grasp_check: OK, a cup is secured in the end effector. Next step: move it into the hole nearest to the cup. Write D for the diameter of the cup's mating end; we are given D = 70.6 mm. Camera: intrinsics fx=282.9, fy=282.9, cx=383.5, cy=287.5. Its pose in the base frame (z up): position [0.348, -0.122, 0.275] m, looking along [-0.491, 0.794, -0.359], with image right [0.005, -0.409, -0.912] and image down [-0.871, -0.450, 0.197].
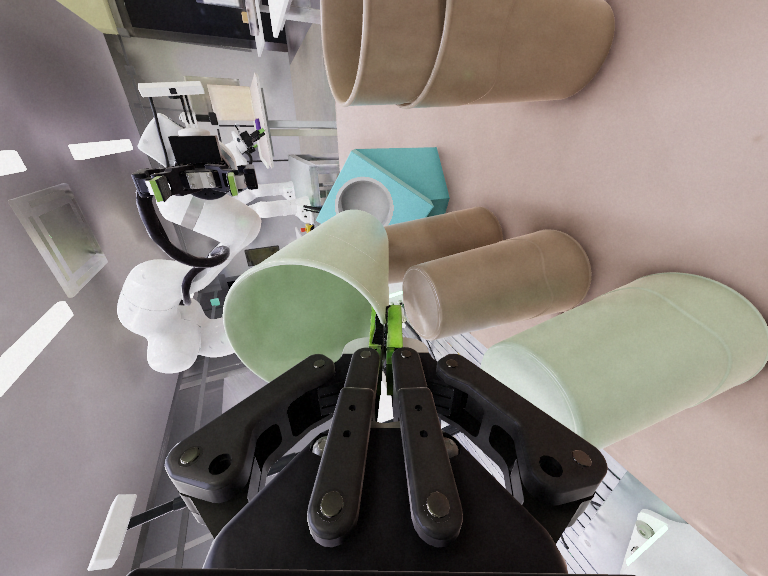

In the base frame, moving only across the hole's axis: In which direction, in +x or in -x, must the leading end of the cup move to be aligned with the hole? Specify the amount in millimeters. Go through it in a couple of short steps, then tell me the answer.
Move right ≈ -1.8 mm, along [0.01, -0.43, -0.90]
Move down in the image ≈ -6.3 mm, along [-1.00, 0.00, 0.00]
x: -1.8 × 0.01 + -6.3 × -1.0 = 6.3 mm
Answer: 6.3 mm +x

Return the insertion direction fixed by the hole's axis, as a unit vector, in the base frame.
[0.00, 0.90, -0.43]

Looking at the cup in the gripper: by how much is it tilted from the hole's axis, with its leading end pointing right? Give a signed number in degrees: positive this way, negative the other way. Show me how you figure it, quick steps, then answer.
Leading end at (356, 241)
50 mm back along its center line: (346, 260)
If it were straight, that would be at (349, 261)
The difference has a component of 3.1 px left
At about 1.14 px/mm, that's 3.1 / 1.14 = 2.7 mm
Its tail end leans asin(2.7 / 50) = 3° that way, so its leading end points right
Answer: 3

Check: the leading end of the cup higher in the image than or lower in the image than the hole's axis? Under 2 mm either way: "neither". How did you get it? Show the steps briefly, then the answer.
Leading end at (356, 241), hole at (364, 208)
Gap along the axis ≈ 116.5 mm
Pushed straight in, it lands at (365, 212)
Its miss has a component of 4.6 px down in the image
Scale that way ≈ 0.73 px/mm
Offset = 4.6 / 0.73 = 6.3 mm
Answer: Lower

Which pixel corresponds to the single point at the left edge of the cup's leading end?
(324, 241)

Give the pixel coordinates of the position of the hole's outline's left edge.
(338, 207)

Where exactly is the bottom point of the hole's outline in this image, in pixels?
(365, 233)

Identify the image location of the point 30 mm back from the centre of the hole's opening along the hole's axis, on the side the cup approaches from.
(362, 213)

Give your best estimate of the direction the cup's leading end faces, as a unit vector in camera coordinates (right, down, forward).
[0.08, -0.46, 0.88]

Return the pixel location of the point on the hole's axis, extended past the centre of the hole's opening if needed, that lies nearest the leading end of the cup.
(354, 236)
